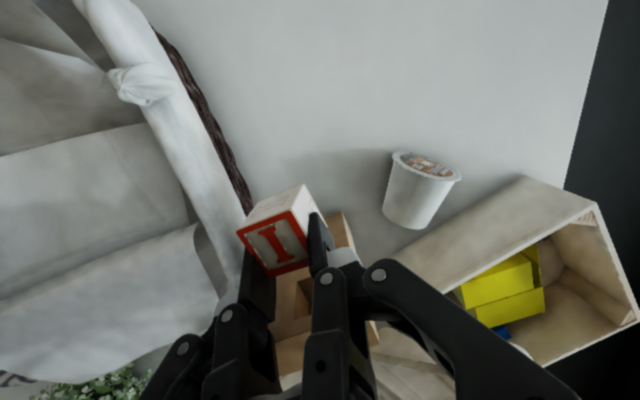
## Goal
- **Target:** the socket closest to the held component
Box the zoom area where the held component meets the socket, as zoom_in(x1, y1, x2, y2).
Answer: zoom_in(230, 160, 440, 370)
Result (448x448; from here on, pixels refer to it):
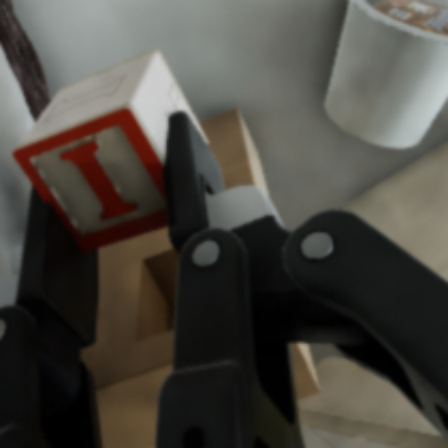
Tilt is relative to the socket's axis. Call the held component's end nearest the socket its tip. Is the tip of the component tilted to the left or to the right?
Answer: The tip is tilted to the right.
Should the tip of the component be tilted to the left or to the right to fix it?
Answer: The tip should be tilted to the left.
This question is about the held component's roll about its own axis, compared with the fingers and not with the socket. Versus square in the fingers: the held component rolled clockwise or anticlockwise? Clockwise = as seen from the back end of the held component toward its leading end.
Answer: Clockwise
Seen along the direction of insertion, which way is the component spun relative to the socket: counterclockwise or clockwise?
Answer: It's spun clockwise.
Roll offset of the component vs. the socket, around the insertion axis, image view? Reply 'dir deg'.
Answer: cw 10
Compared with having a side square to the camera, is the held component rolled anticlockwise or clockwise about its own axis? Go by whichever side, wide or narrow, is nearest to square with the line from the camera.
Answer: Clockwise
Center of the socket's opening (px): [191, 278]
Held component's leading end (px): [148, 195]
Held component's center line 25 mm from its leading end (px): [98, 112]
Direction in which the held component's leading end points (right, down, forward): [0.44, 0.83, 0.34]
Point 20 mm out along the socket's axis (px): [159, 218]
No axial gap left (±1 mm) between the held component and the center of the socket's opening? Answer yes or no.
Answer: No
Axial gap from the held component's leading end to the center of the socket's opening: 27 mm
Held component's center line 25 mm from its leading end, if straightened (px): [103, 109]
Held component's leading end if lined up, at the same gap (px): [147, 196]
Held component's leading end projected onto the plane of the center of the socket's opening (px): [192, 277]
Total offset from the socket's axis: 0 mm
